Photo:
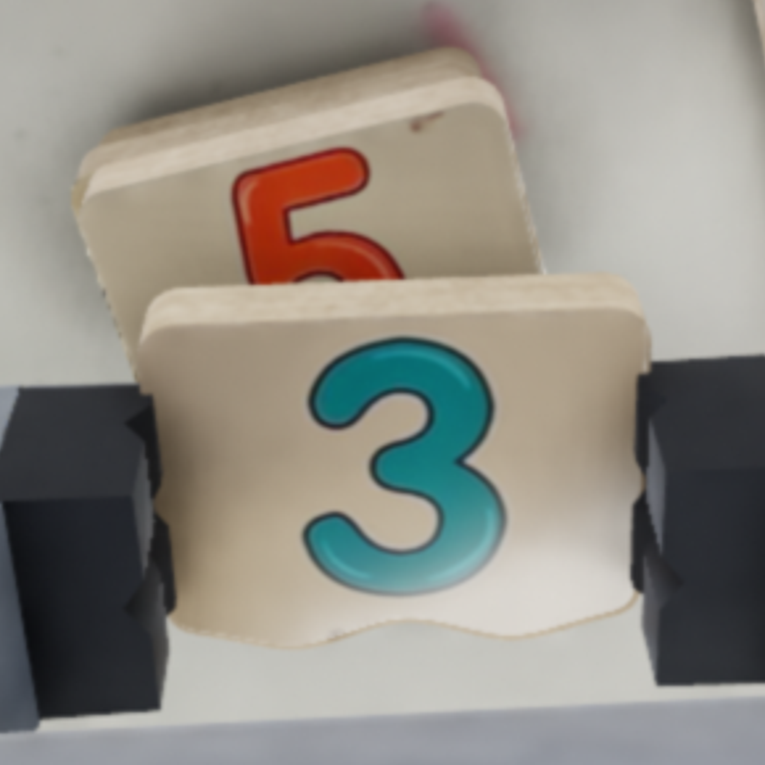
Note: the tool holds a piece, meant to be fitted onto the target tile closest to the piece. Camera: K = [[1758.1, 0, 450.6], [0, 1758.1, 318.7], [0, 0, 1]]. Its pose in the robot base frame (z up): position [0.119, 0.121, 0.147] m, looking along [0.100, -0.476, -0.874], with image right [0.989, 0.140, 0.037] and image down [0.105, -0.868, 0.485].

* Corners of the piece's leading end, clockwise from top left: [141, 288], [641, 269], [628, 589], [177, 609]
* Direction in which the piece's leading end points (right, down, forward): [-0.05, -0.47, 0.88]
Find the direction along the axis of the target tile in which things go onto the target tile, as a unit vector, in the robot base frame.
[0.00, 0.00, -1.00]
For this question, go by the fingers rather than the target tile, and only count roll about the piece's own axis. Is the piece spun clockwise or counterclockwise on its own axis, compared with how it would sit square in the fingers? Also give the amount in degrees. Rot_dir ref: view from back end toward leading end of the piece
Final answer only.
0°
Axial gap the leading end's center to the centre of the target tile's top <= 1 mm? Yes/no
No
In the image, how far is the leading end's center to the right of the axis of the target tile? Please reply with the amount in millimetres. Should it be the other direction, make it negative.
5.6
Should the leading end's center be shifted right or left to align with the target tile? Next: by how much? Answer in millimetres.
Left, 5.6 mm
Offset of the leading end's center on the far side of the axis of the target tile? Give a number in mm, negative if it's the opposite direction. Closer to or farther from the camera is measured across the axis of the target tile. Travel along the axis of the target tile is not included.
2.5
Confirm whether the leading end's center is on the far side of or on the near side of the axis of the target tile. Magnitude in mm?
Far side, 2.5 mm
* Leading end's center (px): [398, 447]
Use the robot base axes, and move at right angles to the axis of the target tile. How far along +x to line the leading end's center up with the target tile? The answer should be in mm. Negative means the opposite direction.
-5.9
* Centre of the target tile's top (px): [329, 299]
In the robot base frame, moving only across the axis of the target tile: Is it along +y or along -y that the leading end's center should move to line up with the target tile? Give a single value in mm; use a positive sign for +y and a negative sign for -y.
1.9
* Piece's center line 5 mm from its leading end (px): [400, 483]
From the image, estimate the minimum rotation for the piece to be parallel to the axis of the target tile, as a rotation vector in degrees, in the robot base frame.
[1, -1, 0]
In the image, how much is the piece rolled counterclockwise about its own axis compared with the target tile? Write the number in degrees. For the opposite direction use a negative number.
-13
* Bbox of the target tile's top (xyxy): [84, 105, 559, 461]
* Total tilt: 1°
